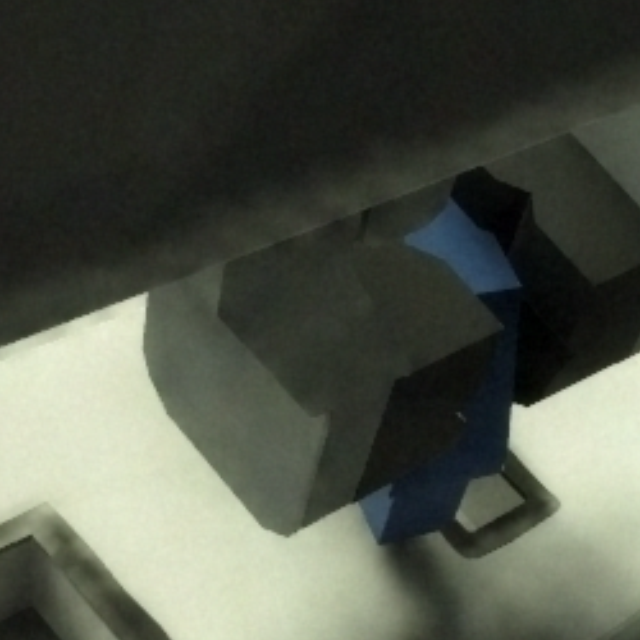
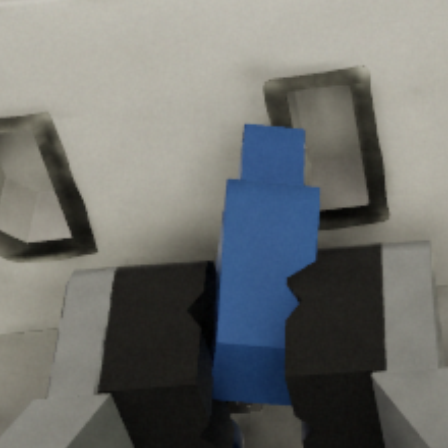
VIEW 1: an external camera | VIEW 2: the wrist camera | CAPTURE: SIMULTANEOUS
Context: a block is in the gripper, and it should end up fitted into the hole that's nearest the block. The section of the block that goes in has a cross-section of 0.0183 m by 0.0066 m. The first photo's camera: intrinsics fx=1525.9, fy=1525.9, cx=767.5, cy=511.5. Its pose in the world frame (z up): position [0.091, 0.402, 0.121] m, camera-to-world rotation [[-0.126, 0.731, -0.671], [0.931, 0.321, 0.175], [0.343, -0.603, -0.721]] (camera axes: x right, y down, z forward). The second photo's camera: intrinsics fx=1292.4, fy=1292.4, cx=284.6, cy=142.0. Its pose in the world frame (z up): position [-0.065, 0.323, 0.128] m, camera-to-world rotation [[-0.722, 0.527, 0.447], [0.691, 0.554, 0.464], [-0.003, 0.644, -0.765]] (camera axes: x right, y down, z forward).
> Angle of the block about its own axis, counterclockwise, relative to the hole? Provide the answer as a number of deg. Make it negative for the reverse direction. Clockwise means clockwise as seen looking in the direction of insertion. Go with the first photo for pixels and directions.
-16
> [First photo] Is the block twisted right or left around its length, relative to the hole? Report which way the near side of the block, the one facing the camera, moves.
Left
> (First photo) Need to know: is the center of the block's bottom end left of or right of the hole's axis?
Left
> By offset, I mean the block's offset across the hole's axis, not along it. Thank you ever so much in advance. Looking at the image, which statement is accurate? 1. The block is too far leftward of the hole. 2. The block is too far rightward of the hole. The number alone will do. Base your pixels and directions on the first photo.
1
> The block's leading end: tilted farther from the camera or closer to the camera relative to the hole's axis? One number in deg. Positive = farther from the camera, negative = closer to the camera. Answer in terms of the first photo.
4
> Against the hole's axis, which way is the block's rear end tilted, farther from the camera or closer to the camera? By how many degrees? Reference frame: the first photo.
4° closer
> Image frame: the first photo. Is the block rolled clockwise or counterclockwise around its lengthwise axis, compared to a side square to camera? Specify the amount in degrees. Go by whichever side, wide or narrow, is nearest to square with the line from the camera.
35° counterclockwise
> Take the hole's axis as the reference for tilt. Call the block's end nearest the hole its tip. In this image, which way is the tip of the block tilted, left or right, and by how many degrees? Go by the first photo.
Left, 2 degrees
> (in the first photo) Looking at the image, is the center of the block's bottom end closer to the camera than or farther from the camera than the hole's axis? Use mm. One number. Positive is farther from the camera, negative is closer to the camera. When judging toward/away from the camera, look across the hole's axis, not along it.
-6
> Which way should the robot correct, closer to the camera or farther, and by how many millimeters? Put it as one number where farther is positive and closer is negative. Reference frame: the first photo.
+6 mm
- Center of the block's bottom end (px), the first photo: x=373, y=449
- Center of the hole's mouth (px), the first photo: x=431, y=444
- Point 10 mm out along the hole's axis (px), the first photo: x=453, y=370
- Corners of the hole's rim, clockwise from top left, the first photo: x=331, y=389, x=396, y=360, x=531, y=499, x=469, y=534
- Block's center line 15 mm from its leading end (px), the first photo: x=408, y=339
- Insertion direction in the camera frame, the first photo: [-0.34, 0.60, 0.72]
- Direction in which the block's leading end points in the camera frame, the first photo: [-0.38, 0.54, 0.75]
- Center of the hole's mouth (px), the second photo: x=329, y=152
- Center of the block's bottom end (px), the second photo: x=265, y=183
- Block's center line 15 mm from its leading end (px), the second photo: x=261, y=287
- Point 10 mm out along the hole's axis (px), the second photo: x=331, y=212
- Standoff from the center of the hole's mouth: 4 mm
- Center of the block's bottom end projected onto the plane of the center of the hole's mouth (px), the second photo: x=266, y=160
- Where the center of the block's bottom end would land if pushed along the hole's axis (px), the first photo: x=366, y=478
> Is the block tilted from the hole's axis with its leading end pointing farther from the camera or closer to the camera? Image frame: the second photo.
Closer
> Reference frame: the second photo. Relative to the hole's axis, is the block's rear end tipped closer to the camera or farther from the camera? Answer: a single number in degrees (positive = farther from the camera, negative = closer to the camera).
4
